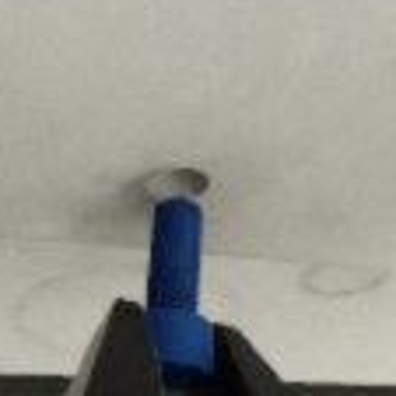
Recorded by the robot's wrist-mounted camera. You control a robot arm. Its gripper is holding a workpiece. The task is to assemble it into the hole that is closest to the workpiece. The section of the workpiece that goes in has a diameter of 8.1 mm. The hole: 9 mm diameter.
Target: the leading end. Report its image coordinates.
(178, 211)
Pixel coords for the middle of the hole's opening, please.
(182, 185)
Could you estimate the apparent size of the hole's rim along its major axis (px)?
53
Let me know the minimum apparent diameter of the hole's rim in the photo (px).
30
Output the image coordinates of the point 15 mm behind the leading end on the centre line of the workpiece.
(172, 293)
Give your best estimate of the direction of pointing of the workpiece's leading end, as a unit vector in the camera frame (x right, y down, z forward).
[0.04, -0.81, 0.59]
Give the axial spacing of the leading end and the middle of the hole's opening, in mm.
4
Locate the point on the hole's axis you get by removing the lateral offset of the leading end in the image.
(183, 205)
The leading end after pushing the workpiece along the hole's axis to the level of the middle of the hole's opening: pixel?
(177, 191)
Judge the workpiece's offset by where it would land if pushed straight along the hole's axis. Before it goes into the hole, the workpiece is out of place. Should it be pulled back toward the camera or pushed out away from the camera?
Pulled back
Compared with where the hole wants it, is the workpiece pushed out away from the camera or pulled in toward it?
Pushed out
